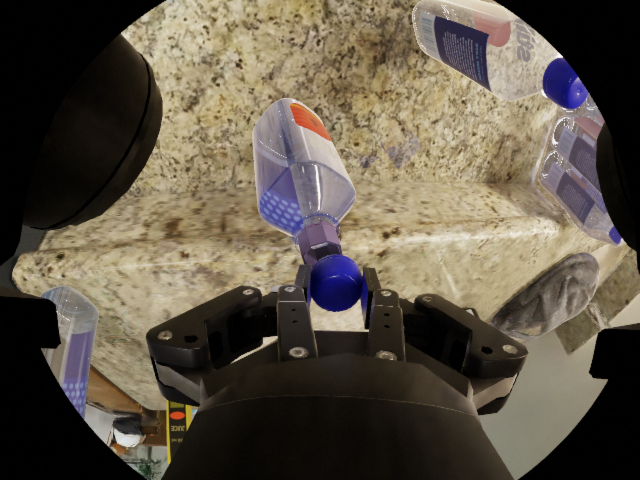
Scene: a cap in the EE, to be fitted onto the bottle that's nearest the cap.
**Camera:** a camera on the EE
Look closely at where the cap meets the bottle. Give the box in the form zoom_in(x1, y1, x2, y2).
zoom_in(270, 240, 370, 340)
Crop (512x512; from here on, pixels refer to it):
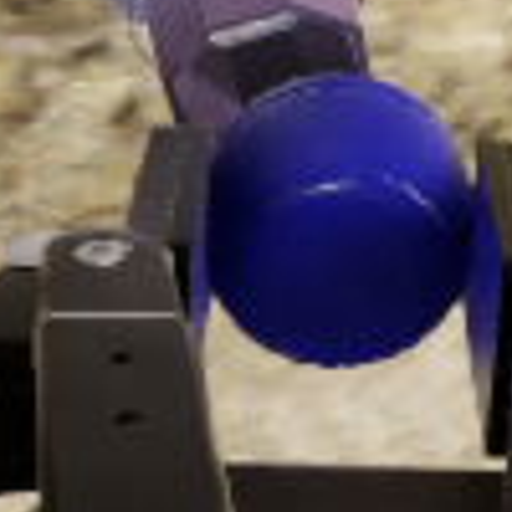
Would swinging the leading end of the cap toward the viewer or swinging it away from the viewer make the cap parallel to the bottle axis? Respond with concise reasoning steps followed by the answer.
If it were straight, the cap would be seen about 55° from end-on
It's seen about 32° from end-on
Its back end leans 55 - 32 = 23° toward the viewer, so its leading end points away from the viewer
Answer: toward
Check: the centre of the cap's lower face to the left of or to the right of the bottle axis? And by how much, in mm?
right, 4.6 mm
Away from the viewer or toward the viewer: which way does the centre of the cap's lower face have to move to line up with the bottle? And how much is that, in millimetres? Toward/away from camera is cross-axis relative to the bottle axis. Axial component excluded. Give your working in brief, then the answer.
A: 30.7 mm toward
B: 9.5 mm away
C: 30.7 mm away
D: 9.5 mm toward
Leading end at (336, 181), bottle at (268, 81)
Gap along the axis ≈ 10.4 mm
Pushed straight on, it lands at (317, 116)
Its miss has a component of 48.1 px away from the viewer
Scale that way ≈ 5.07 px/mm
Offset = 48.1 / 5.07 = 9.5 mm
Answer: D
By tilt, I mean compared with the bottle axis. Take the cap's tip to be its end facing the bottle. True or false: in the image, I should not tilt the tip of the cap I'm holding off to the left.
False
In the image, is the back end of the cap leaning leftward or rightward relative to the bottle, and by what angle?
Leftward, 9°
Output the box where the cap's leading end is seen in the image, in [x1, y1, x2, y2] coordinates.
[209, 68, 464, 286]
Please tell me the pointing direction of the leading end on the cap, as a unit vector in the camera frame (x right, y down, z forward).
[0.04, -0.43, 0.90]
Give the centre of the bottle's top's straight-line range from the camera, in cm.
19.6 cm
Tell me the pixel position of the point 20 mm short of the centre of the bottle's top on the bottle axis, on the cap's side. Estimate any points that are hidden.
(305, 212)
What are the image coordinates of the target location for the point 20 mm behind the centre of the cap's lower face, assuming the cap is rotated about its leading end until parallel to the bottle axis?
(377, 318)
